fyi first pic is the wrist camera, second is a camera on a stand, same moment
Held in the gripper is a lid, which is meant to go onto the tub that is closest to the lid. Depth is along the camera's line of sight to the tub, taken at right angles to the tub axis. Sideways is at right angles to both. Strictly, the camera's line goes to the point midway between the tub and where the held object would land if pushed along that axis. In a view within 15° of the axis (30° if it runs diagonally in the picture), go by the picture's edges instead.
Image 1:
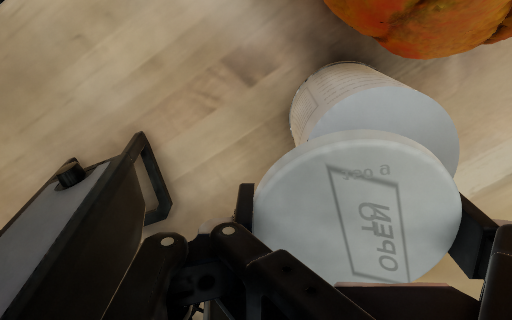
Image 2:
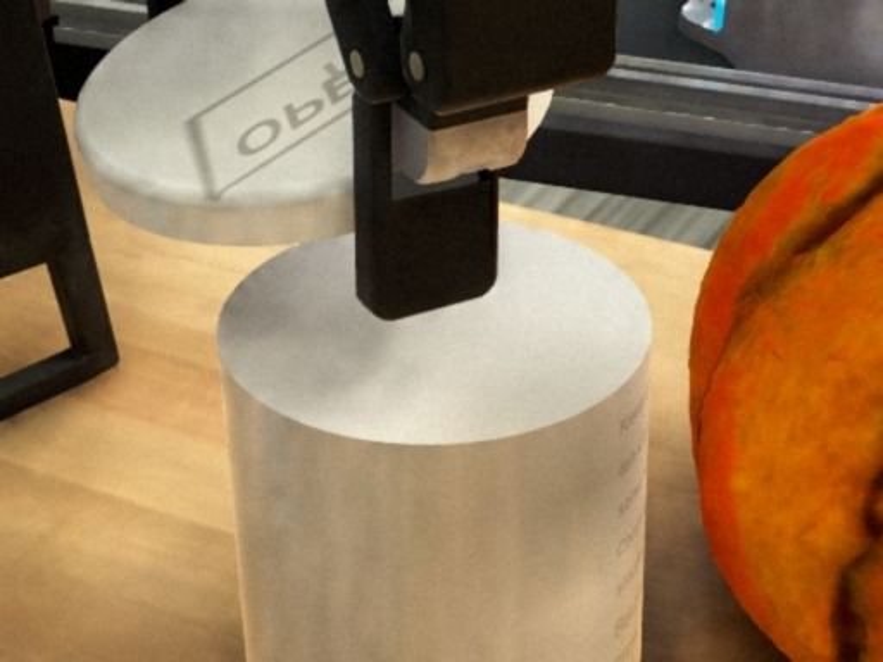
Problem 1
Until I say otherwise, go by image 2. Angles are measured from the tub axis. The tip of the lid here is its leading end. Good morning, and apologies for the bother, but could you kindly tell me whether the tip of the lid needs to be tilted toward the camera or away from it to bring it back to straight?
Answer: Toward
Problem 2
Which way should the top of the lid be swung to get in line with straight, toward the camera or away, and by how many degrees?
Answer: Away from the camera, 3.6°
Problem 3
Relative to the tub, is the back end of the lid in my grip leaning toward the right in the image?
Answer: No
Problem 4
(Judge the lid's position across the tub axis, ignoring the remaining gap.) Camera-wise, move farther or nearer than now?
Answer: Nearer
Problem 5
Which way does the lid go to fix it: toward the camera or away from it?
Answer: Toward the camera, 14 mm.
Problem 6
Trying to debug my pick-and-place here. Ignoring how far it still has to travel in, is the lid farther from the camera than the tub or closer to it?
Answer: Farther
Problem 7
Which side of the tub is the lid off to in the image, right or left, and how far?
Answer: Left, 18 mm
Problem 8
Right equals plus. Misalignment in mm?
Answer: -18 mm
